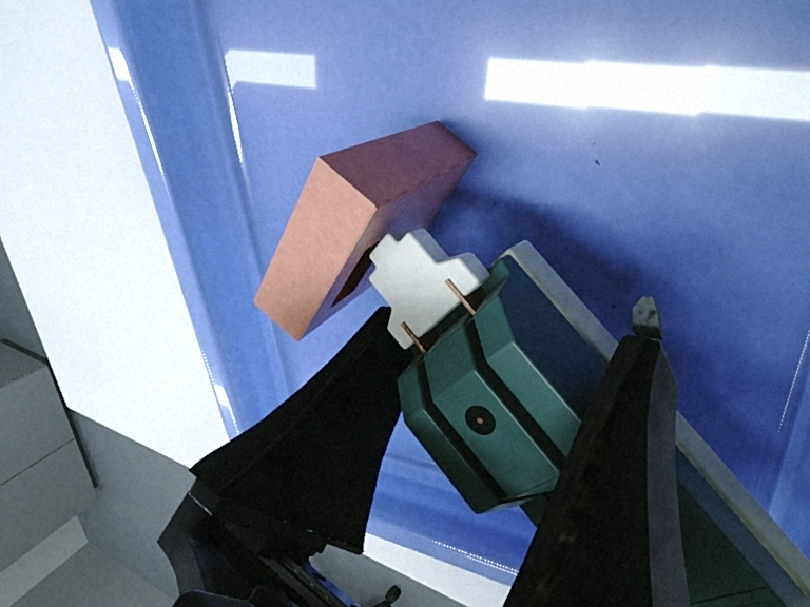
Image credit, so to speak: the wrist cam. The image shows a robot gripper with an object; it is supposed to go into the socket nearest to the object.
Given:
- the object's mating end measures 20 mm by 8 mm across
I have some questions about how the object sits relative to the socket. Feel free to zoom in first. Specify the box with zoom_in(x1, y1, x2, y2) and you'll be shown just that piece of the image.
zoom_in(200, 20, 640, 460)
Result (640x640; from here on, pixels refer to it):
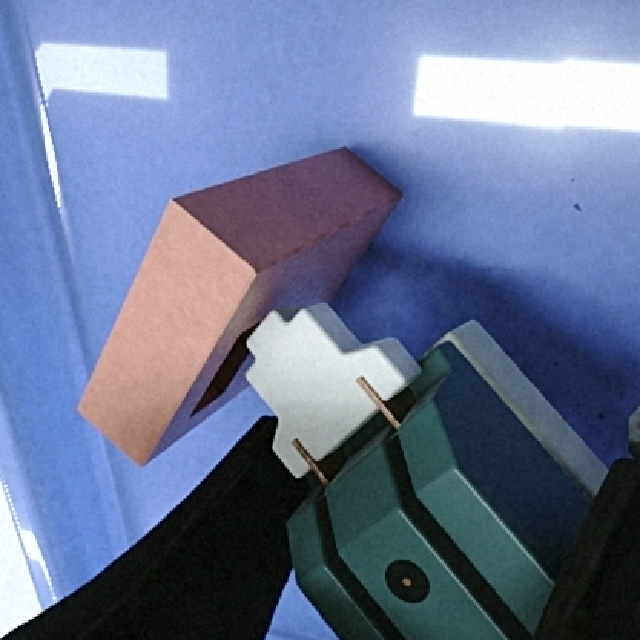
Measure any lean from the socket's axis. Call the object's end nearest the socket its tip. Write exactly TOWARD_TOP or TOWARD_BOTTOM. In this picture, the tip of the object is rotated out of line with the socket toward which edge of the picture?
TOWARD_TOP
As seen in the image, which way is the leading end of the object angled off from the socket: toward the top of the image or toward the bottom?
top
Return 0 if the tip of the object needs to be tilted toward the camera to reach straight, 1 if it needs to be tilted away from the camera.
0
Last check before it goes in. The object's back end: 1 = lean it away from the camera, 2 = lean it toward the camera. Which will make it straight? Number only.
1
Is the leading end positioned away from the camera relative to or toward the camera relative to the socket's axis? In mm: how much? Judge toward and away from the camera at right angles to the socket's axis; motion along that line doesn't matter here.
10.6 mm toward
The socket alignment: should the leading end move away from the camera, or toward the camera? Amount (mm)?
10.6 mm away
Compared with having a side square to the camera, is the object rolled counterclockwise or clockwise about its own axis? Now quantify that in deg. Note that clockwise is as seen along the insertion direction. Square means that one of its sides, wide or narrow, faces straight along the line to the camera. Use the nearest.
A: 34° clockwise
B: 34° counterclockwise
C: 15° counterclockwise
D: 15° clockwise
B
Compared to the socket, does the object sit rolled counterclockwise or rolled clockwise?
clockwise
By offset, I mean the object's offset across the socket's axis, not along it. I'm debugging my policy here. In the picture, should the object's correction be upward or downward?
Downward
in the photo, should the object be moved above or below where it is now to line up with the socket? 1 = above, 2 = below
2
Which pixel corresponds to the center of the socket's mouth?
[231, 366]
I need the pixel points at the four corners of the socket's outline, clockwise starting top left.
[240, 333], [276, 310], [223, 393], [187, 420]
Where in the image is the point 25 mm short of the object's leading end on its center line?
[354, 424]
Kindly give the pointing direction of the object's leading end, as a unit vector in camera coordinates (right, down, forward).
[-0.63, -0.77, 0.14]
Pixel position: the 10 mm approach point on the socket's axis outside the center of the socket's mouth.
[267, 398]
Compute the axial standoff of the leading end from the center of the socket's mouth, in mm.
2.2
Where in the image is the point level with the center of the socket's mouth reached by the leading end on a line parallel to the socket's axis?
[260, 314]
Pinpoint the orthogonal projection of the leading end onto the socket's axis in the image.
[238, 373]
